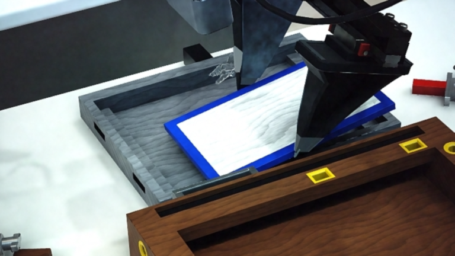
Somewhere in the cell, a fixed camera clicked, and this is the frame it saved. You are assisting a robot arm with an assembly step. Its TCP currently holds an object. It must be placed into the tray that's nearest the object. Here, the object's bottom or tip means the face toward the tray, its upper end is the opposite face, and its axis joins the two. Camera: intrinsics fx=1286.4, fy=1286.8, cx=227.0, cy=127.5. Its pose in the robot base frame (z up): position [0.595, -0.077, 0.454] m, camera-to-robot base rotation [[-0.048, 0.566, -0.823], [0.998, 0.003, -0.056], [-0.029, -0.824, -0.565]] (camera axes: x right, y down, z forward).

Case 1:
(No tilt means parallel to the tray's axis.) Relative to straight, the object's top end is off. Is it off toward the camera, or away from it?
toward
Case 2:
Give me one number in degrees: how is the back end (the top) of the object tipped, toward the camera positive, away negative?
+3.8°
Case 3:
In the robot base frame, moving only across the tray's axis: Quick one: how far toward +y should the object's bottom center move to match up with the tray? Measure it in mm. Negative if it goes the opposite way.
-25
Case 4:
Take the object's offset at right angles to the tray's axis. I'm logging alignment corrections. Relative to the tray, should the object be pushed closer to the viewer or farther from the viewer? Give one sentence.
It should be pushed farther from the viewer.
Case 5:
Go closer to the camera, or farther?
Farther.
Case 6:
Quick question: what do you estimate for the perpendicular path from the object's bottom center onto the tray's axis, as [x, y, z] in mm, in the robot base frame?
[-25.0, -25.4, 0.0]
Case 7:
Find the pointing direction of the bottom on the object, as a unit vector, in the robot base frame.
[-0.07, 0.14, -0.99]
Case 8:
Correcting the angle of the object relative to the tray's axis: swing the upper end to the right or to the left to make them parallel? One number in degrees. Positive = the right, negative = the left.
+8.3
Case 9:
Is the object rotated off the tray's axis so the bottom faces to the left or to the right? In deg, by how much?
Right, 8.3°
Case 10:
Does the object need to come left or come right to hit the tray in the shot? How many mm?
Left, 24 mm
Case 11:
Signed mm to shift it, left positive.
24 mm
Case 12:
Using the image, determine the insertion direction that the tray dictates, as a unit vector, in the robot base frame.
[0.00, 0.00, -1.00]
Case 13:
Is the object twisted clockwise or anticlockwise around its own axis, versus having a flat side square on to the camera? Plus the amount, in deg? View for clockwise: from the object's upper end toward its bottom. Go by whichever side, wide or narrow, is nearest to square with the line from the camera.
Anticlockwise, 21.9°
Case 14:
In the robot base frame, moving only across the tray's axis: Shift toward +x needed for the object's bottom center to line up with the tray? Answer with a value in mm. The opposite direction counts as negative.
-25
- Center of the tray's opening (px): (238, 110)
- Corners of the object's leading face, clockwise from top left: (164, 129), (333, 54), (396, 109), (217, 193)
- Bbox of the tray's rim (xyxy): [92, 40, 389, 193]
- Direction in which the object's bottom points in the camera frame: [0.17, 0.77, 0.61]
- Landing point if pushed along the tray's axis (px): (278, 134)
